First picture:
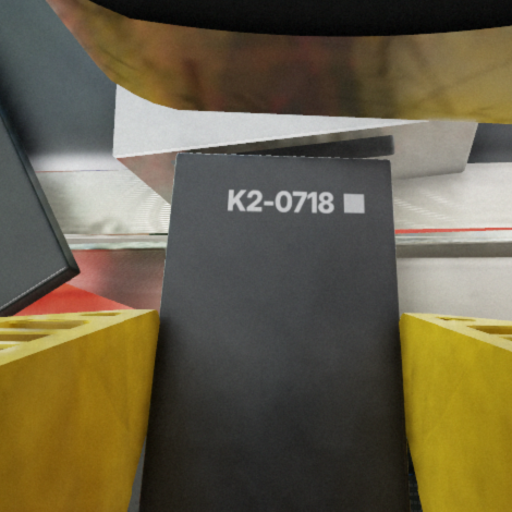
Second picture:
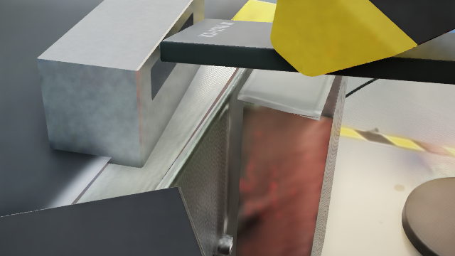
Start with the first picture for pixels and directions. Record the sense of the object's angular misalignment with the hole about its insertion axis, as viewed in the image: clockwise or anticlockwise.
clockwise

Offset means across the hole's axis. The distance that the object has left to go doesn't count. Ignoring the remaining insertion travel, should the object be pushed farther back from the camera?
Yes.

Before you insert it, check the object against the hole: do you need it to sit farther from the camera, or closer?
Farther

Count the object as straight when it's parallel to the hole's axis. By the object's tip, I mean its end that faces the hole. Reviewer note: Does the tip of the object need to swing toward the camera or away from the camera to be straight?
The tip needs to swing 4° toward the camera.

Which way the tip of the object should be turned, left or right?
It should be turned to the left.

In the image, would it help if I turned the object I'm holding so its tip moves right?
No
